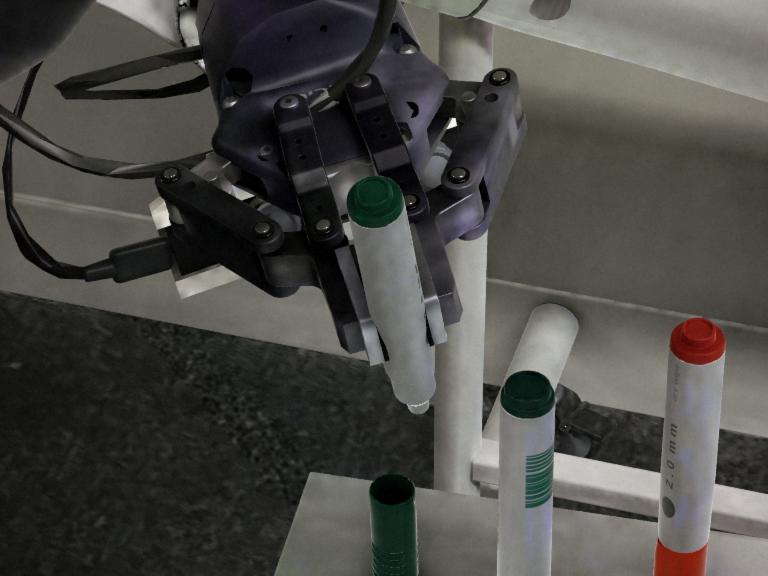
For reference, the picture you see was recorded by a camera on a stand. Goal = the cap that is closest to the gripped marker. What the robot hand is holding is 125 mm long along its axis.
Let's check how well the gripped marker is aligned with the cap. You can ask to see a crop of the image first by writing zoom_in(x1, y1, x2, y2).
zoom_in(330, 336, 570, 576)
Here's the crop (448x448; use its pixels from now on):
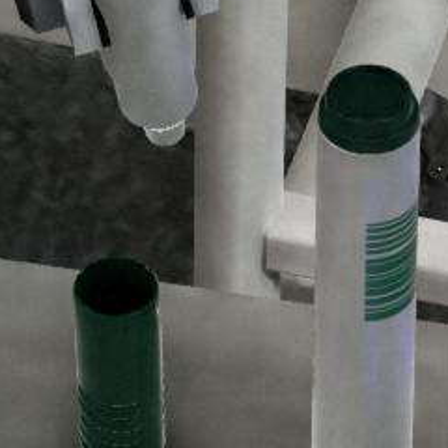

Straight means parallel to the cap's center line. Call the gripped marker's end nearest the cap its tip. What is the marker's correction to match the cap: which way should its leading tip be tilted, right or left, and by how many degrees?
Left, 6 degrees

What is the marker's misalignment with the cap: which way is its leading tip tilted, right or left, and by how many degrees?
Right, 6 degrees

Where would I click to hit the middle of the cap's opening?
[116, 287]

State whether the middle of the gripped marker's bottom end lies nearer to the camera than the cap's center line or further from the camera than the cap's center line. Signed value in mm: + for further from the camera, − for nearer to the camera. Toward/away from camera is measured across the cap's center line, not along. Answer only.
2

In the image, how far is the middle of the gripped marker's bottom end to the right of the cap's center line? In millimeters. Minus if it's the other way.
10

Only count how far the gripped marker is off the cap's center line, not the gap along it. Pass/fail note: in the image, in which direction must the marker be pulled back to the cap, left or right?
Left

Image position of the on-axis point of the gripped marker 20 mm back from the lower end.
[155, 82]

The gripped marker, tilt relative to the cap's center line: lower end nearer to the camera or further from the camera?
further

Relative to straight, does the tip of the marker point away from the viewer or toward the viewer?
away

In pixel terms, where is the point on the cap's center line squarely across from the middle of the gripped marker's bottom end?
[114, 149]

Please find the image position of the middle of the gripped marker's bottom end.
[168, 141]

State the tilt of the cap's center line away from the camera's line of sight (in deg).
44
